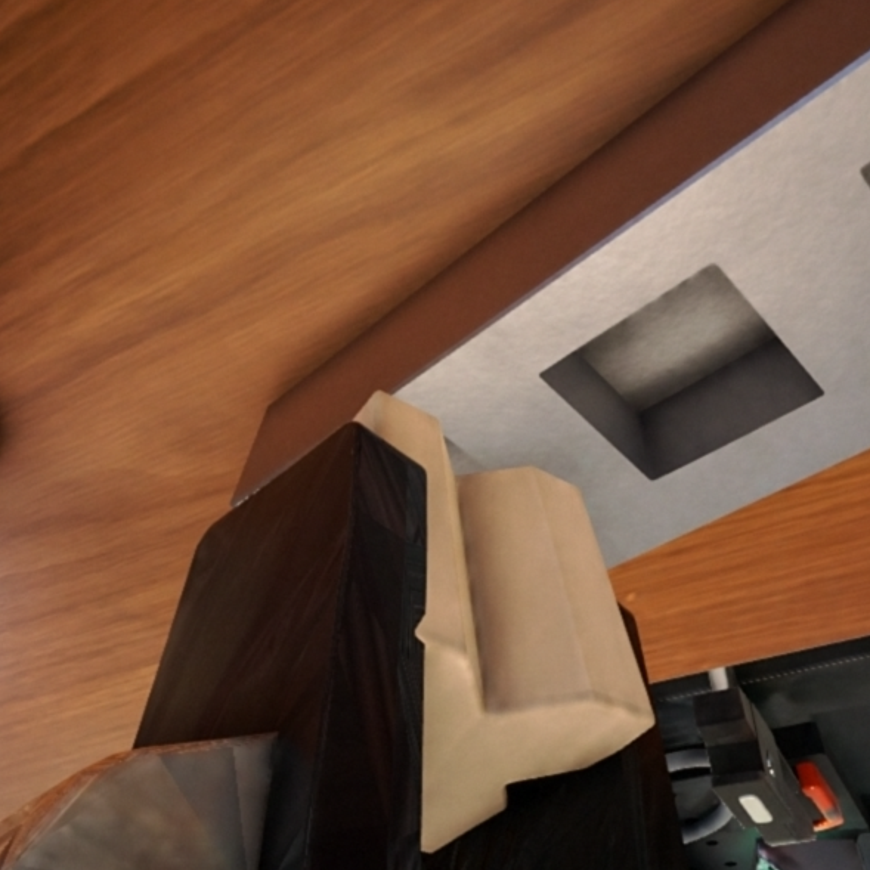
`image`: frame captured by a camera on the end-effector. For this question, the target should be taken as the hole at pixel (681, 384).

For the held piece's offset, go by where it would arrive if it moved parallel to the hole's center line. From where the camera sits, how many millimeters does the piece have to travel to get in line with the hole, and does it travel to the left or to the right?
30.8 mm, to the right
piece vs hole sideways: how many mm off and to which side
30.8 mm, left
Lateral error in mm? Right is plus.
-30.8 mm
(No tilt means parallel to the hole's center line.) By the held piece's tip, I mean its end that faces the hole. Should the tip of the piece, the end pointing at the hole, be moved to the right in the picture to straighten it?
Yes
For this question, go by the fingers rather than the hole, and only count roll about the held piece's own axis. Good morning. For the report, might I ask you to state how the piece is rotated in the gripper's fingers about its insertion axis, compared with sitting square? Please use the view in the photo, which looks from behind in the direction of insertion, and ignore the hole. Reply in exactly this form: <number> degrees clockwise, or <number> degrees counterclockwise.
11 degrees counterclockwise
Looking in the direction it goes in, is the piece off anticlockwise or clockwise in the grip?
anticlockwise
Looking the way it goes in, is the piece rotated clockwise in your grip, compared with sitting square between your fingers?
No
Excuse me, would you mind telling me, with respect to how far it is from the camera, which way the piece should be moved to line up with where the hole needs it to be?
Farther from the camera
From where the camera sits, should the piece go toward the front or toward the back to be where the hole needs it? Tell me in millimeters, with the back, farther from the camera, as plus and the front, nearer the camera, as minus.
+7.5 mm
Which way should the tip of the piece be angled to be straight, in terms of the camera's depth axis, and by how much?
Toward the camera, 3°
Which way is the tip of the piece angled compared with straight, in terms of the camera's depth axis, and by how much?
Away from the camera, 3°
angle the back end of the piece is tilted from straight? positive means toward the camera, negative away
+3°
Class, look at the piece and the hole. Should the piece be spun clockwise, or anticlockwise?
clockwise
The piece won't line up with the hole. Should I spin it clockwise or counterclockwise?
Spin it 11° clockwise.
